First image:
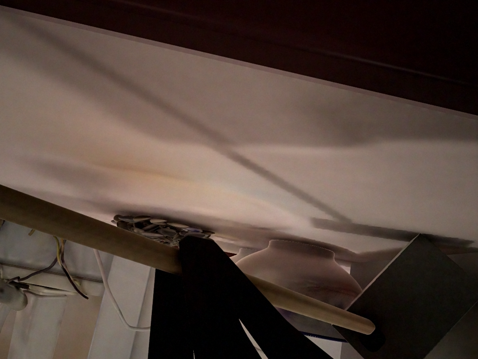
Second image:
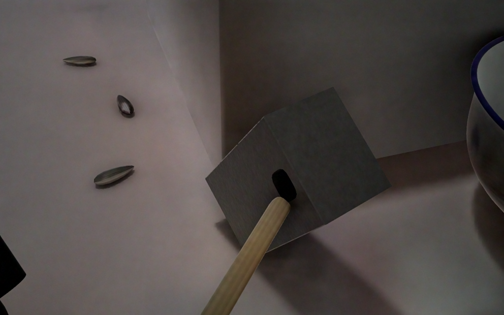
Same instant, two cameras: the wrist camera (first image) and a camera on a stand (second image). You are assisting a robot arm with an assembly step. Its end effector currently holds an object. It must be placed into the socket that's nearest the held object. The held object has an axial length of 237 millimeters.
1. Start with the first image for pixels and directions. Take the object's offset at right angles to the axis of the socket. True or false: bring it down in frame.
True

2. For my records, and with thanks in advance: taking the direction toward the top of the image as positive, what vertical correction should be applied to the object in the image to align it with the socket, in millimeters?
-6 mm

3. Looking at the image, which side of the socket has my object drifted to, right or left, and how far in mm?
Left, 1 mm

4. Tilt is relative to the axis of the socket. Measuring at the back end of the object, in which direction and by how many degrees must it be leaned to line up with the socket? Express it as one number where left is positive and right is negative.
-25°

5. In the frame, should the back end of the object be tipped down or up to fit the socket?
down

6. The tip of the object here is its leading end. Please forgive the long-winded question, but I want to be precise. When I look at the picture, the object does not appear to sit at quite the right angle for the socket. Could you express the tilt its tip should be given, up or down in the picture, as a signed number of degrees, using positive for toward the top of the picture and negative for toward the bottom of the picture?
+9°

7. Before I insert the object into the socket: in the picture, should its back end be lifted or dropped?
Dropped
